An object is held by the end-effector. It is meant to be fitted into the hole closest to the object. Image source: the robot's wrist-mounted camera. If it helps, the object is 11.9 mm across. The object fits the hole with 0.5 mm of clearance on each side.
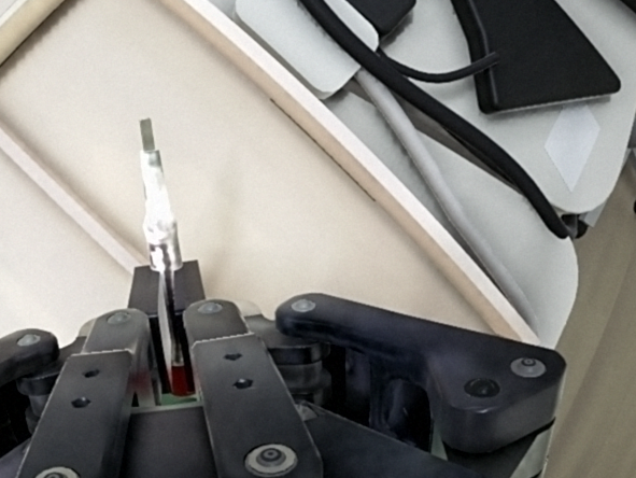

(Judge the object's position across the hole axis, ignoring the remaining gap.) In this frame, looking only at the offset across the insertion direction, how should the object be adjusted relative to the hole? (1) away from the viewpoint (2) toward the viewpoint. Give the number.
1

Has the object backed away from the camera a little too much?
No

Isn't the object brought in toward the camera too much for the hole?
Yes
